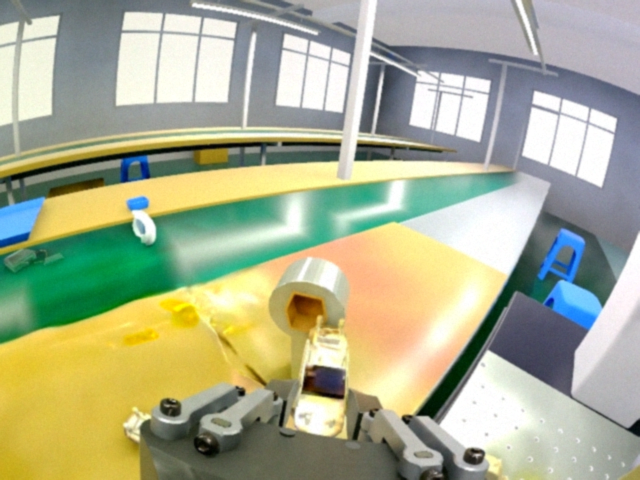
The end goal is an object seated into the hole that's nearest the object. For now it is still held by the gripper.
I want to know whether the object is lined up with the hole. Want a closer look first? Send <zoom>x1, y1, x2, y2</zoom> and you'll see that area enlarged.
<zoom>230, 230, 480, 480</zoom>
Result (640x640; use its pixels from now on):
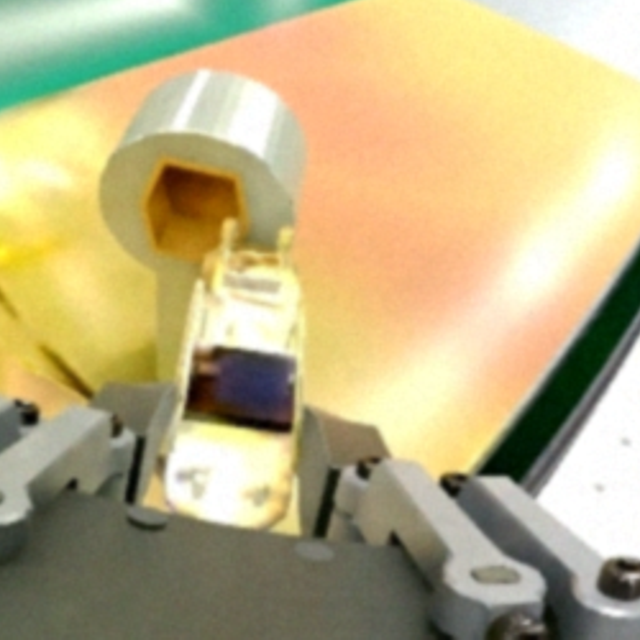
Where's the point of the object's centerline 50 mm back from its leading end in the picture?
(240, 379)
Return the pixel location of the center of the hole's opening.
(193, 215)
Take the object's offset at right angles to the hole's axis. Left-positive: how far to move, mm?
19.7 mm
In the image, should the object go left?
Yes
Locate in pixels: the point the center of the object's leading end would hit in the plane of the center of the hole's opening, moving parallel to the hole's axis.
(254, 243)
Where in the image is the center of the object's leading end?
(253, 246)
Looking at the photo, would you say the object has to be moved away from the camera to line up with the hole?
No
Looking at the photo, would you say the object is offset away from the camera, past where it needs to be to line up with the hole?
Yes
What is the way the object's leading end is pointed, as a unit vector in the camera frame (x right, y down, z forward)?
[0.09, -0.44, 0.89]
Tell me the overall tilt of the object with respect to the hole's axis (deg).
6°
